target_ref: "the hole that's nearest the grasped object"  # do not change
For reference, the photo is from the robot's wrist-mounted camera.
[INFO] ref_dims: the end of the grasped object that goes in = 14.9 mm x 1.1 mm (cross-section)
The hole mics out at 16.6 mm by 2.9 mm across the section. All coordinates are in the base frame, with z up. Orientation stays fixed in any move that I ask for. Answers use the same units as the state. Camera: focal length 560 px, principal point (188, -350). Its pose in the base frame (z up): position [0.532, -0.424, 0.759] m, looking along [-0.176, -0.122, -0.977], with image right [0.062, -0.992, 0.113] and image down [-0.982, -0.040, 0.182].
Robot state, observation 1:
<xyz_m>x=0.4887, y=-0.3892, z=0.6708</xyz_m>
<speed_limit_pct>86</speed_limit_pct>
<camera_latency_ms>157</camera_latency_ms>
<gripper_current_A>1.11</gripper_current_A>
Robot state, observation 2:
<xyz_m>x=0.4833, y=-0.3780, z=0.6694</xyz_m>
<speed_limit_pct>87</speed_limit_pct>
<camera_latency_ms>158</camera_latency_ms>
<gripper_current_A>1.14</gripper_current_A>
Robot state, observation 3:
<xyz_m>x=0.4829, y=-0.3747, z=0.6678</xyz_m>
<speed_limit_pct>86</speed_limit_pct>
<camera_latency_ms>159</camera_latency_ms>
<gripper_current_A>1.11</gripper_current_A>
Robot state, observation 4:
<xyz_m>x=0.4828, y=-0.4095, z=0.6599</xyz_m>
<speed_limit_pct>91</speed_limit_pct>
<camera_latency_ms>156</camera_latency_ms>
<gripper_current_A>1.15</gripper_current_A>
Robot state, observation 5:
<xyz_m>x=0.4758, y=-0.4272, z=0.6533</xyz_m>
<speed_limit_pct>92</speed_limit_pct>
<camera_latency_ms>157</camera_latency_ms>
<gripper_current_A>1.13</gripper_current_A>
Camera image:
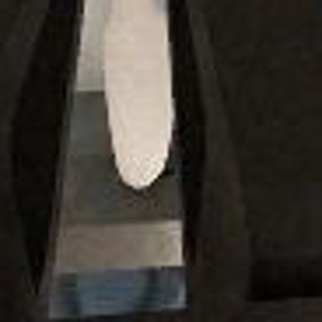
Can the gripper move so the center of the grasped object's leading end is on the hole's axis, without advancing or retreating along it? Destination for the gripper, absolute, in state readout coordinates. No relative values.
x=0.4766, y=-0.4290, z=0.6500
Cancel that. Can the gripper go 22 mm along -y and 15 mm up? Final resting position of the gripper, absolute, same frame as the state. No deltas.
x=0.4758, y=-0.4492, z=0.6683
